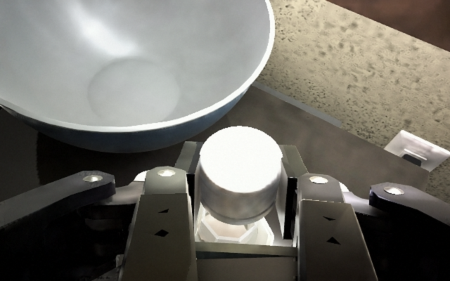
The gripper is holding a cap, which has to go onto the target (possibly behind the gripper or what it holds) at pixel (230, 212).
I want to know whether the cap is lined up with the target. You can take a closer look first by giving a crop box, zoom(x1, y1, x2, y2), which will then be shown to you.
zoom(140, 130, 280, 270)
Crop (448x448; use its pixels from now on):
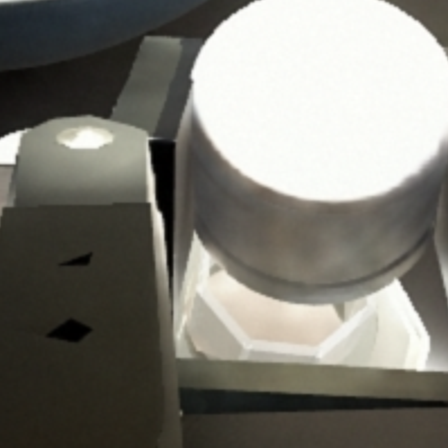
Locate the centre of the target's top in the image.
(289, 264)
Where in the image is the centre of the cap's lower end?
(314, 187)
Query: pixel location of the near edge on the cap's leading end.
(272, 300)
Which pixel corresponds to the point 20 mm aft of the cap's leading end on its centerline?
(323, 99)
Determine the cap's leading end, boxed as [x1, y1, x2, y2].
[187, 82, 442, 305]
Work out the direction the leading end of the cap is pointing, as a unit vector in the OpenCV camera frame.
[-0.02, 0.59, 0.81]
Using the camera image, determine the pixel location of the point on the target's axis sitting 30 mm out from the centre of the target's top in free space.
(326, 168)
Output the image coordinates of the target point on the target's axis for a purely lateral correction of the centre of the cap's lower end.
(313, 202)
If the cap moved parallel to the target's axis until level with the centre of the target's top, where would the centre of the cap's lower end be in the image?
(291, 250)
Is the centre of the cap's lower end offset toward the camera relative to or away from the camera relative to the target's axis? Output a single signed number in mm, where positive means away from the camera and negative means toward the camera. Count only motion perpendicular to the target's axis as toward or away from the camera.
2.1
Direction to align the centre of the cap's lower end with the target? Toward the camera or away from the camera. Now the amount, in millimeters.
Toward, 2.1 mm
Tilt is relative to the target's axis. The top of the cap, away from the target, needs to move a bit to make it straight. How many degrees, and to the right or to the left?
7° to the right
